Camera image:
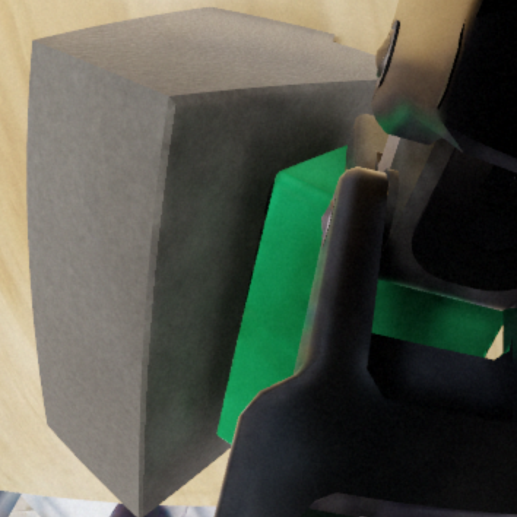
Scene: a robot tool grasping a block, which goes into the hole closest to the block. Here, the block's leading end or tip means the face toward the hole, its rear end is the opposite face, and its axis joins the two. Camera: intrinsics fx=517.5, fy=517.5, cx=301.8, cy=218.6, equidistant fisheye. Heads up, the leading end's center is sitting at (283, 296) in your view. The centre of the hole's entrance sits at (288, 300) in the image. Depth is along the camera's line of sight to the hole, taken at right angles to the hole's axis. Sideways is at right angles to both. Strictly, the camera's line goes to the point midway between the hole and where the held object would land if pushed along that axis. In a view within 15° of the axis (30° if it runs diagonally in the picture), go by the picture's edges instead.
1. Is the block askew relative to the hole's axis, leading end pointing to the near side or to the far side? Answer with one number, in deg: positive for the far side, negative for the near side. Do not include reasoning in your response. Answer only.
-4

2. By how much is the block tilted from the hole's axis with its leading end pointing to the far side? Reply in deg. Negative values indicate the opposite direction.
-4

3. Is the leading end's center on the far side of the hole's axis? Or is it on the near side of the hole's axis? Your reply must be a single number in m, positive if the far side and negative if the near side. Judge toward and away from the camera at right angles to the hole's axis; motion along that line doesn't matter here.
-0.0137

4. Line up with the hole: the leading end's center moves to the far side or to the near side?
far side

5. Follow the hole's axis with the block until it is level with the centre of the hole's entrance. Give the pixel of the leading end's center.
(267, 287)

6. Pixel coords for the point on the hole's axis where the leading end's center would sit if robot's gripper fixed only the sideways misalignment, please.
(303, 309)
